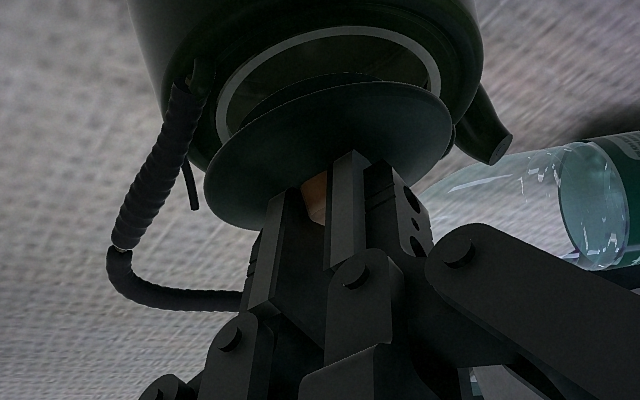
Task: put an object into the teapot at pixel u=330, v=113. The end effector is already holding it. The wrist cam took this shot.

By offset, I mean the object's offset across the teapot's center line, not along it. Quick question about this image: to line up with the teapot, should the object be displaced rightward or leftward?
It should be displaced rightward.
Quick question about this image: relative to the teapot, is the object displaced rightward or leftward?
It's displaced leftward.
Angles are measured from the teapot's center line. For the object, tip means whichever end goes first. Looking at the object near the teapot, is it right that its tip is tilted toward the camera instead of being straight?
Yes
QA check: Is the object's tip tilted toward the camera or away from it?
The tip is tilted 5.9° toward the camera.
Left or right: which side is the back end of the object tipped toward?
Right
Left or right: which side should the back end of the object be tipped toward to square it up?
Left
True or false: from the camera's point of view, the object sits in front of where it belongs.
True
